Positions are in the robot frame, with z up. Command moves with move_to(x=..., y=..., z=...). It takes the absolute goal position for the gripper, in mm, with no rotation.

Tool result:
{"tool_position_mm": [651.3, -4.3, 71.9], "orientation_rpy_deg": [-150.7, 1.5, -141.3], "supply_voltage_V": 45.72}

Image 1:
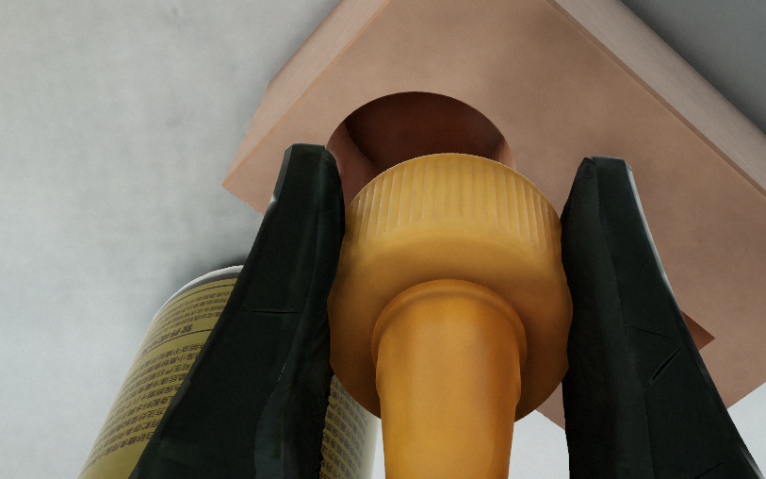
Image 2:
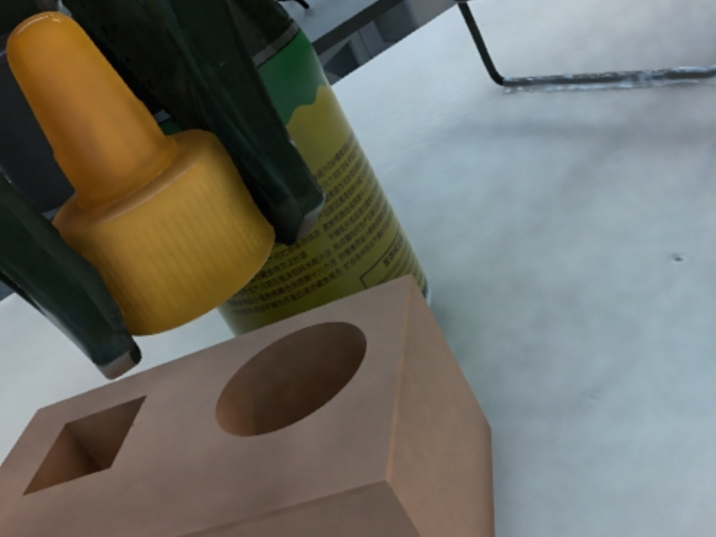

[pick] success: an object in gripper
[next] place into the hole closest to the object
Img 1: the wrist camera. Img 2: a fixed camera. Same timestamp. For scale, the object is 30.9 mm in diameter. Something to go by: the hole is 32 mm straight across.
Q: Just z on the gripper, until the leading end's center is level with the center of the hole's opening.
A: move_to(x=651.3, y=-4.3, z=43.2)
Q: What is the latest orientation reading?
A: [-150.7, 1.5, -141.3]
